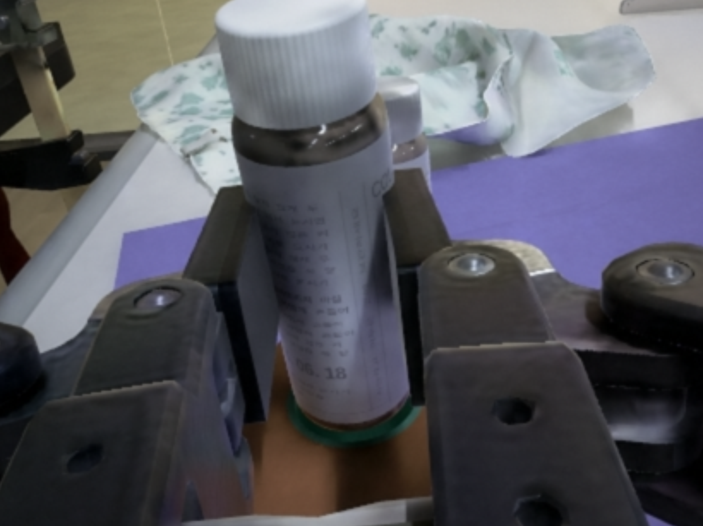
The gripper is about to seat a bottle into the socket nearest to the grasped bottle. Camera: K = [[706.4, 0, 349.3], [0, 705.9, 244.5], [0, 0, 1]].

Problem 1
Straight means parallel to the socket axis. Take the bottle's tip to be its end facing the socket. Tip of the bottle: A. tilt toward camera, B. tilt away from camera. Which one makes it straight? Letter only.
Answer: A

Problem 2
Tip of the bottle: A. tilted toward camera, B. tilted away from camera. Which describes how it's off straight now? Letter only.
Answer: B

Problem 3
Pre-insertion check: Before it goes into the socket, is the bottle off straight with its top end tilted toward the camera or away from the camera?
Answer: Its top end is tilted 6° toward the camera.

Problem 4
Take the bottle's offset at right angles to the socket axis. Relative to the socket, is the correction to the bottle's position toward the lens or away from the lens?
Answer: Away from the lens

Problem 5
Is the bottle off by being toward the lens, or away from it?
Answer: Toward the lens, 6.3 mm.

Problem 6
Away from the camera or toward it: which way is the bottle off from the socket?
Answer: toward
